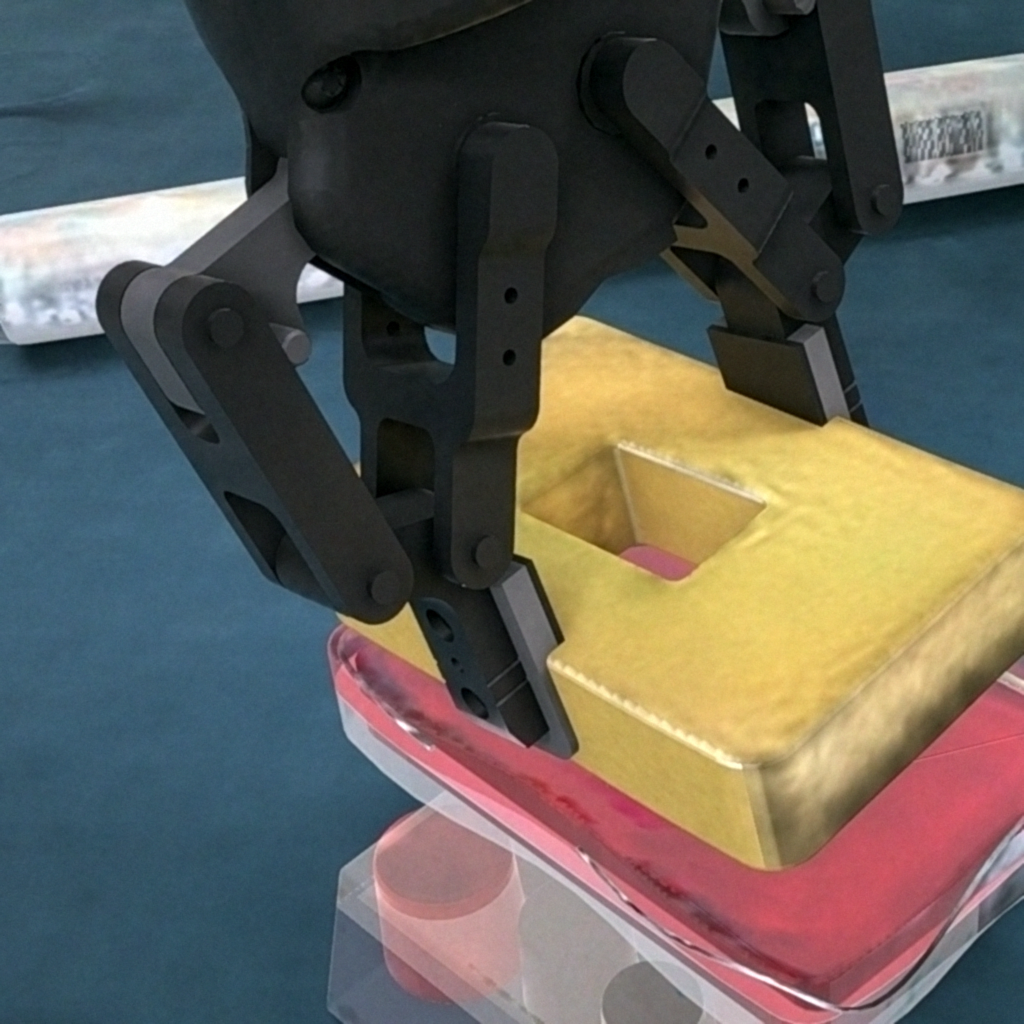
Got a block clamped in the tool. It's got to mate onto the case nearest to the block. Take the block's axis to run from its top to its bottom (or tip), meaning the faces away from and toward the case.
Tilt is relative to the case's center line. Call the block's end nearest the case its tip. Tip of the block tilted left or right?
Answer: Right
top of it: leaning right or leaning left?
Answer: left
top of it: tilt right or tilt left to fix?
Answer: right
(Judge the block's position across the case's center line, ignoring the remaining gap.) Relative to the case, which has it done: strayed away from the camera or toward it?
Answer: away
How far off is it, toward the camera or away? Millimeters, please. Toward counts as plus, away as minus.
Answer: -3.9 mm
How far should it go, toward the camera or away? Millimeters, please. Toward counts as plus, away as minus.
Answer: +3.9 mm
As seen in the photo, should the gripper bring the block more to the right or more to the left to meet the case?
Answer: It should bring it more to the right.
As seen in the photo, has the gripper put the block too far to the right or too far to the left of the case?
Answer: It has put it too far to the left.
